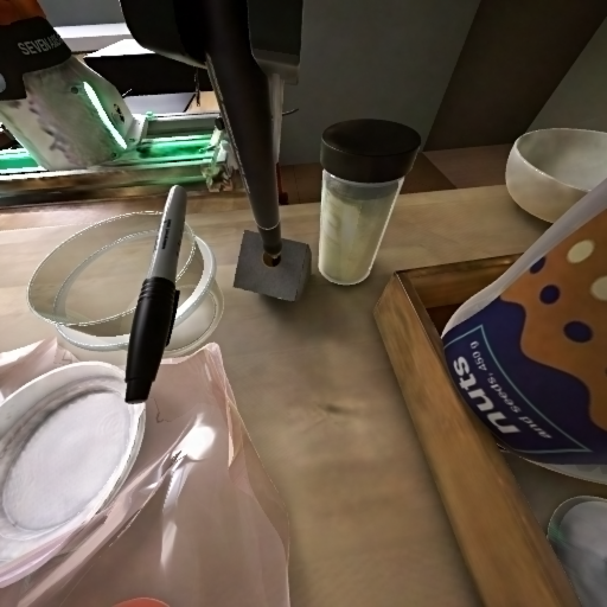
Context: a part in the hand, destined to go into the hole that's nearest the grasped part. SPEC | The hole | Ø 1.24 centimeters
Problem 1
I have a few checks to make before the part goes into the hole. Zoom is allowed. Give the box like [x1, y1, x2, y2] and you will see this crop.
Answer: [220, 170, 340, 290]
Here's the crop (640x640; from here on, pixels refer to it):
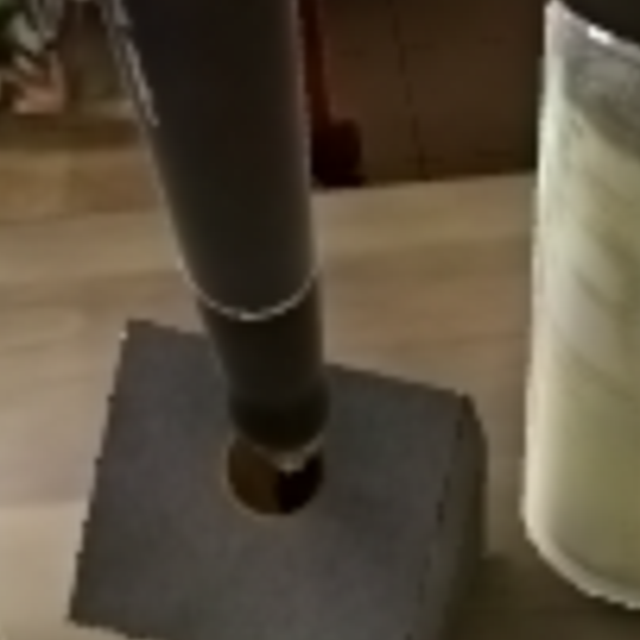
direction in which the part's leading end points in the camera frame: [-0.07, 0.11, 0.99]

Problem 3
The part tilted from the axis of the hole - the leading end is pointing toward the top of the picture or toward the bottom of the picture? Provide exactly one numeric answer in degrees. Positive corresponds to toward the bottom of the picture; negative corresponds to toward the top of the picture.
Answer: 11.5

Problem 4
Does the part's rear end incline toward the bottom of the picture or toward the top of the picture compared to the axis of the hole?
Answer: up
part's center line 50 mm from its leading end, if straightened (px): (156,384)
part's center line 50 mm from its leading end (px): (252,265)
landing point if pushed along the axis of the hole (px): (292,462)
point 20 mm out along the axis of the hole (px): (230,445)

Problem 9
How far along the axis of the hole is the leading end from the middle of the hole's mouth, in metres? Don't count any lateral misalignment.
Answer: Can't tell exactly from this far: roughly 0.0000 to 0.0130 m. A closer look would help.
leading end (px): (291,461)
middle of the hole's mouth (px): (273,467)
